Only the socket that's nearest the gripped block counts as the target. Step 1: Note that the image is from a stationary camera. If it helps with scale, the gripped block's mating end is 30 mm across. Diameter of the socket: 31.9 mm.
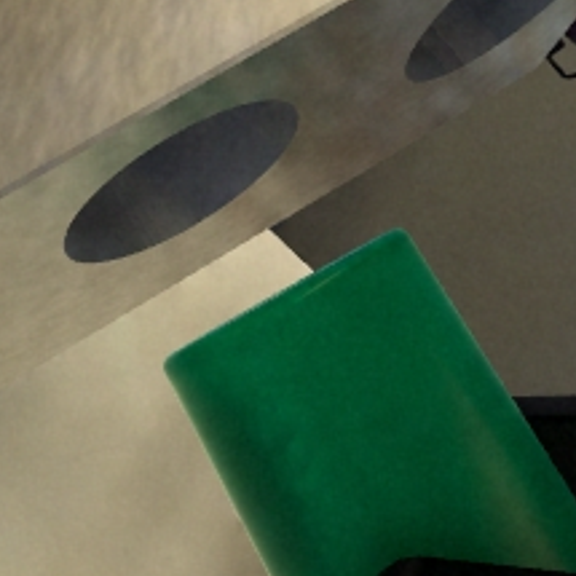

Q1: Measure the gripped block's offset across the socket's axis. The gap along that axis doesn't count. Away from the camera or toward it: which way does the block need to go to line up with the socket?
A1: away
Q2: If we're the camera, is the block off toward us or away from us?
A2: toward us
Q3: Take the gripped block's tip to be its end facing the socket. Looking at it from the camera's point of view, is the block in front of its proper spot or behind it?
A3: front
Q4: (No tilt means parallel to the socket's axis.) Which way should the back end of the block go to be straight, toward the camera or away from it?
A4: Toward the camera, by 8°.
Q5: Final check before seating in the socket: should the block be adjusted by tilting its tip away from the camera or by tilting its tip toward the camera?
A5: It should be adjusted by tilting its tip 8° away from the camera.
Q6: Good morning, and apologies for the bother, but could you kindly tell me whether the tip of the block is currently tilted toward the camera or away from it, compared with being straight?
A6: Toward
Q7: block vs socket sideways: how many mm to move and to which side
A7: 2.6 mm, left
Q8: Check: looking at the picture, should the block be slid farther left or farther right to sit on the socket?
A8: Farther left
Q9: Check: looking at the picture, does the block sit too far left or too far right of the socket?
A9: Too far right
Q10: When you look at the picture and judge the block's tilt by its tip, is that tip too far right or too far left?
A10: The tip is too far right.
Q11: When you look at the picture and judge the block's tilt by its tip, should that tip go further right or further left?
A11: The tip should go further left.
